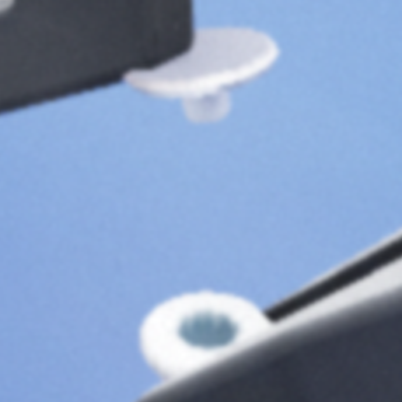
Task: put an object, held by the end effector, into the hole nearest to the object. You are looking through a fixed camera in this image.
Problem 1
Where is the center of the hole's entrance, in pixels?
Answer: (207, 331)

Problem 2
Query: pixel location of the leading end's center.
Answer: (208, 116)

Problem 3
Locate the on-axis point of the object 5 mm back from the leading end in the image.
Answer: (200, 66)

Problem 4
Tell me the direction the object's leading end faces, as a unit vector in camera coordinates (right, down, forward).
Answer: [0.17, 0.87, 0.47]

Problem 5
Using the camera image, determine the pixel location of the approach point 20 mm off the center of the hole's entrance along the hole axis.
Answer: (207, 159)

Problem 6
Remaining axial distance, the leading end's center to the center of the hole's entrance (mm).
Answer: 23 mm

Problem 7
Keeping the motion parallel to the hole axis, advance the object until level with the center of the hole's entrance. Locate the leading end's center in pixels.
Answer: (208, 316)

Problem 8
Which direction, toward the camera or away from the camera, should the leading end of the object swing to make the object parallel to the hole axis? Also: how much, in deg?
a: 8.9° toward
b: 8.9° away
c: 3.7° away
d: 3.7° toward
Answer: b

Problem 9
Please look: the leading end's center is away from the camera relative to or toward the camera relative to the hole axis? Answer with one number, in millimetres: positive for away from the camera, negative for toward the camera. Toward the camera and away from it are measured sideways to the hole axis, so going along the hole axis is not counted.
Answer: 3

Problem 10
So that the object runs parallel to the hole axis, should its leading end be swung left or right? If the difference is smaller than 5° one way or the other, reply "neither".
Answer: left

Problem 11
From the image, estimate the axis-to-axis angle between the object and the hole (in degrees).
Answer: 11.9
